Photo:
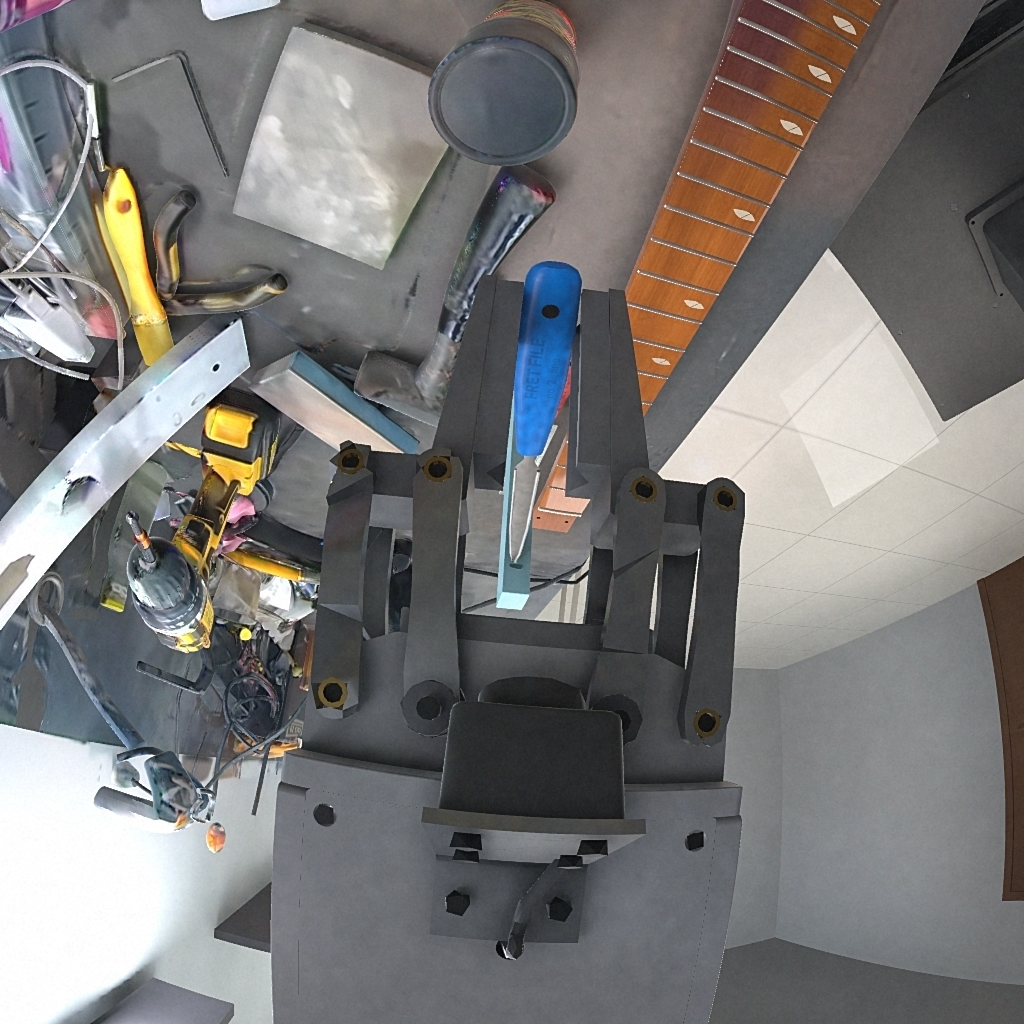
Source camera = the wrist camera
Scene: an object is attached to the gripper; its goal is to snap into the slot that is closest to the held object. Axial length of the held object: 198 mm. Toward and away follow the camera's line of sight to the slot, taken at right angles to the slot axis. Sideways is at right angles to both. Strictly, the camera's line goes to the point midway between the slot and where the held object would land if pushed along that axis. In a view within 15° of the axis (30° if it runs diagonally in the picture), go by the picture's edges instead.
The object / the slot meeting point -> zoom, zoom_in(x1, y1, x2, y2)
zoom_in(470, 510, 570, 610)
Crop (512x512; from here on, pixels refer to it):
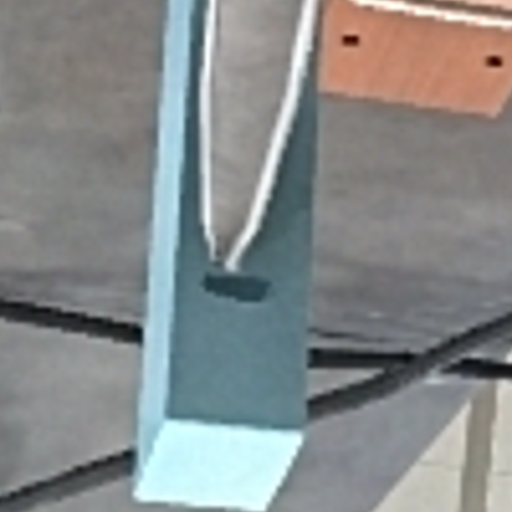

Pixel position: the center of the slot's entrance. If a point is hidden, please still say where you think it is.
[238, 289]

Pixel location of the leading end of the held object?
[225, 263]

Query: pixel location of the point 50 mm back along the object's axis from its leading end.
[255, 60]

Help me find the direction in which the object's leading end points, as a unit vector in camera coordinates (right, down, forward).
[-0.05, 0.48, 0.88]

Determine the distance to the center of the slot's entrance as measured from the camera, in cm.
30.5 cm

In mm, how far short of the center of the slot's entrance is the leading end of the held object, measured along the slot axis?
0.8 mm

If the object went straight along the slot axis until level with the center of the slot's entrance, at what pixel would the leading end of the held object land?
[224, 266]

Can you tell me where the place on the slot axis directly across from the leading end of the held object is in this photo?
[239, 286]

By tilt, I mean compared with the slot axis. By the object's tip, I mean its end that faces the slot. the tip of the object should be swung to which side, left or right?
left

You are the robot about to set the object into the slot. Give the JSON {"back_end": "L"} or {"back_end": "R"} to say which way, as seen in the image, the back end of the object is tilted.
{"back_end": "L"}

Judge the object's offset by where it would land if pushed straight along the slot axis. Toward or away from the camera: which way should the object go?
Toward the camera

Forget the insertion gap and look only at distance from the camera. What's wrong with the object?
Too far from the camera.
